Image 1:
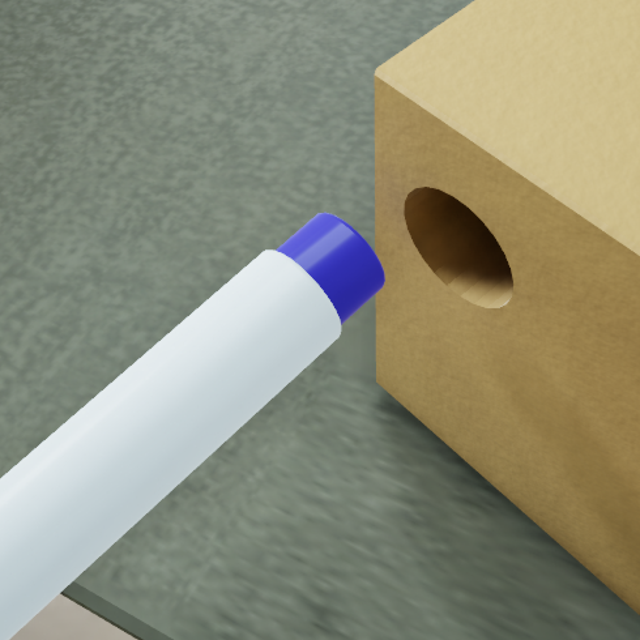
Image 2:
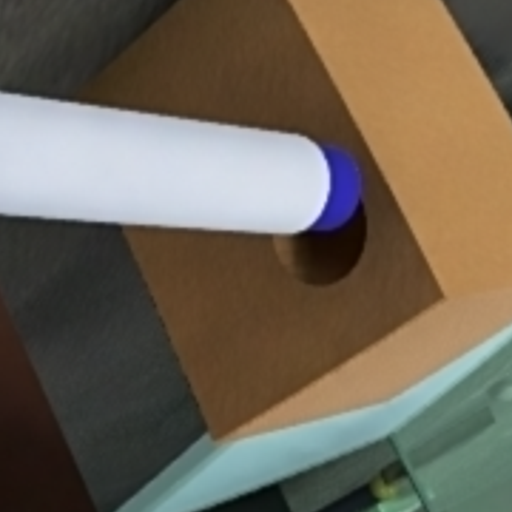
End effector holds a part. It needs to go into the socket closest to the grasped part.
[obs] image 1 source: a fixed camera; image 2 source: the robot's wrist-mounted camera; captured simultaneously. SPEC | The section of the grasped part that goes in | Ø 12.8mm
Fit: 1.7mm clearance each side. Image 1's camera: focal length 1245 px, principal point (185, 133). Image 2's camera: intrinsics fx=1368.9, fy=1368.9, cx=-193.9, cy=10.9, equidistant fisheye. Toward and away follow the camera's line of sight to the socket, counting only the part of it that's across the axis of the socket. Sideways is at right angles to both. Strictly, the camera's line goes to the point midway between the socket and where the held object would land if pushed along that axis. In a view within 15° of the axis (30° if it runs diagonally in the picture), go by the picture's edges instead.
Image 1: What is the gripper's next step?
Tilt the part's tail end 4° toward the top of the picture and 5° nearer to the camera, pivoting on its leading end. Move the part 7 mm toward the bottom of the picture and 5 mm nearer to the camera. Then push it straight in.
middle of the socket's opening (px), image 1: (456, 248)
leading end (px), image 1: (351, 248)
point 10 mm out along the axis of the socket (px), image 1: (393, 298)
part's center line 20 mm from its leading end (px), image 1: (224, 361)
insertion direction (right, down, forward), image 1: [0.77, -0.51, 0.37]
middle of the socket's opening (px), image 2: (318, 227)
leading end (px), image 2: (329, 188)
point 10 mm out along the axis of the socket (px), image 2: (278, 230)
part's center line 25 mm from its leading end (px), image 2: (204, 174)
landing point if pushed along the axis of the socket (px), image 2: (359, 187)
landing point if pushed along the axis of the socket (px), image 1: (400, 212)

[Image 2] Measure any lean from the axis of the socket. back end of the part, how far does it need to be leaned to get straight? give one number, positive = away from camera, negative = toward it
-4°

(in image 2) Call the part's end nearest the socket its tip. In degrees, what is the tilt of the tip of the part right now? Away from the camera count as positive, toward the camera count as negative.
-4°
